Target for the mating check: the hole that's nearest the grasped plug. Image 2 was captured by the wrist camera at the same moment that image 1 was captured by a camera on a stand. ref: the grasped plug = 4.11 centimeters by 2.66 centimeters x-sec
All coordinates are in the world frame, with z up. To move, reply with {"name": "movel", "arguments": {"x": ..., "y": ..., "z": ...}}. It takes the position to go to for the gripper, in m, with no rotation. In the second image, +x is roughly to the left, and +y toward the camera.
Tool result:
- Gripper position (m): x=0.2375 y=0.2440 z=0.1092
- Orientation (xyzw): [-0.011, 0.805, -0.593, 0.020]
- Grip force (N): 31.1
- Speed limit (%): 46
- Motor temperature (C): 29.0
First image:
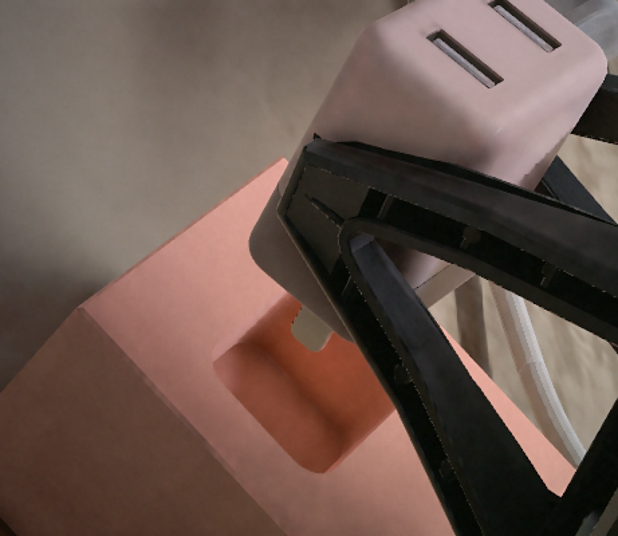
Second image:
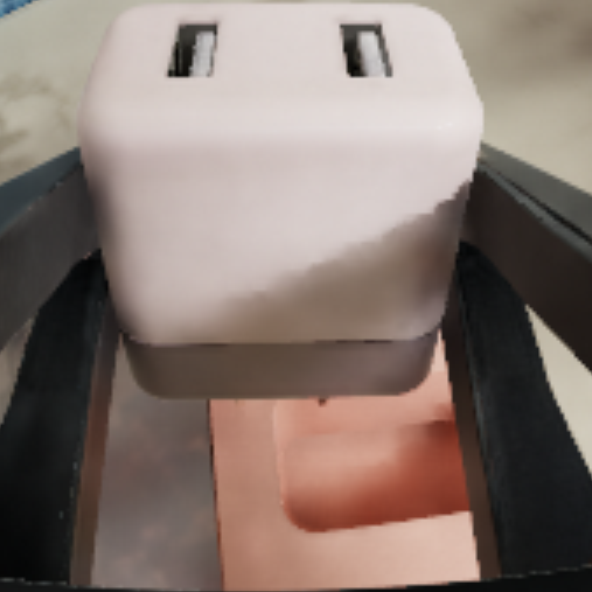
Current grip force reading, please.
31.1 N
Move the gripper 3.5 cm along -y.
{"name": "movel", "arguments": {"x": 0.2375, "y": 0.2090, "z": 0.1092}}
